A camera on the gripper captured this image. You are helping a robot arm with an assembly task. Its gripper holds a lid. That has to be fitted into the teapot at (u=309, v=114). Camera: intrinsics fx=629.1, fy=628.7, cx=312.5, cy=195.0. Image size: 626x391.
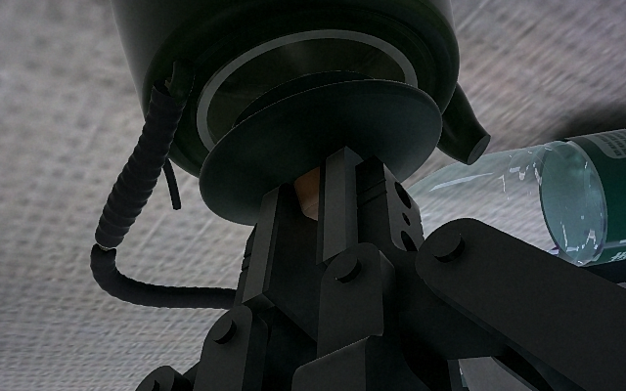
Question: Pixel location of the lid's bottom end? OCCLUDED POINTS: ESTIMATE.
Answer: (309,124)

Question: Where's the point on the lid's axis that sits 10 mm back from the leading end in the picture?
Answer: (321,157)

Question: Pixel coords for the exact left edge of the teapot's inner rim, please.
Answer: (210,138)

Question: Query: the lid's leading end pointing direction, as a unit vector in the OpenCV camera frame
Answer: [-0.28, -0.86, 0.42]

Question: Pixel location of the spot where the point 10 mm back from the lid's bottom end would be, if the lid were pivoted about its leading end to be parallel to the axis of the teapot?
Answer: (317,156)

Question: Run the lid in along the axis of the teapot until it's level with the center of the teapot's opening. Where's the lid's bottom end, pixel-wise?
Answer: (305,105)

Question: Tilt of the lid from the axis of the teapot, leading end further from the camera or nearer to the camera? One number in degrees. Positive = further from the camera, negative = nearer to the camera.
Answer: -6

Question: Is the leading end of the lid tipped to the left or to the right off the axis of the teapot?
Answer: Left

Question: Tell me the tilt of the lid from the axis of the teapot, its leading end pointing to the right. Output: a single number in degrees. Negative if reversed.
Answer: -5

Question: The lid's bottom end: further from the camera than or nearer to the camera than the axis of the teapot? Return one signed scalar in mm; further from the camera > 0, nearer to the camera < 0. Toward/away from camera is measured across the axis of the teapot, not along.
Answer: -4.1

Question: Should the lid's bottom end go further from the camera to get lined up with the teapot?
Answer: Yes
